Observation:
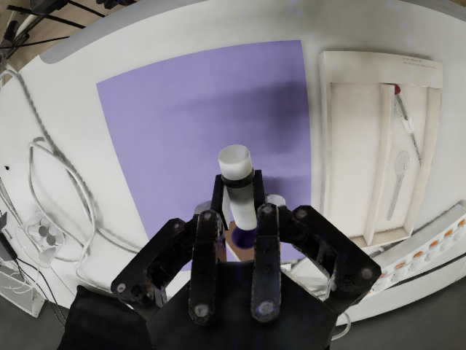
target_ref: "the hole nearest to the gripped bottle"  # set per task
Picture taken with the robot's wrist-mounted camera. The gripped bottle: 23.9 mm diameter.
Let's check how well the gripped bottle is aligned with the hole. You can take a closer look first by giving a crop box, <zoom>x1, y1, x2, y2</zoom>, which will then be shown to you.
<zoom>150, 150, 300, 300</zoom>
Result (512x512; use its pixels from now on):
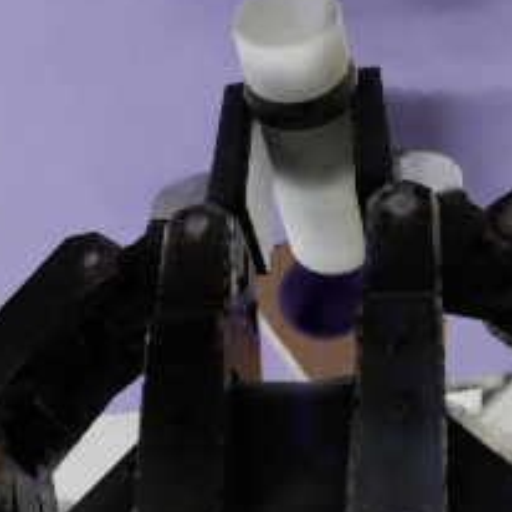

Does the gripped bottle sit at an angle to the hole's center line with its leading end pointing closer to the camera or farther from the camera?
closer

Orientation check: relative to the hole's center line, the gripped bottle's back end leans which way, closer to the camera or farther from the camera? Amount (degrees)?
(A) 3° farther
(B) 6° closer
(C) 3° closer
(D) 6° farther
D

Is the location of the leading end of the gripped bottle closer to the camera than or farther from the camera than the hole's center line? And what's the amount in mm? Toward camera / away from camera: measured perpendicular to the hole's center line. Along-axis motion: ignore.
farther, 0.4 mm
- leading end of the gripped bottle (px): (336, 240)
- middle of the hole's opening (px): (327, 293)
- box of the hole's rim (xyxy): [282, 252, 373, 335]
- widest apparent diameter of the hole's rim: 91 px
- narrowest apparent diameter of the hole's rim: 82 px
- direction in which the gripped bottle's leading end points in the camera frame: [0.18, 0.70, 0.69]
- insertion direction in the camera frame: [0.17, 0.63, 0.76]
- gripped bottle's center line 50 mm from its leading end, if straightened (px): (309, 131)
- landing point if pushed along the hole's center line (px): (347, 286)
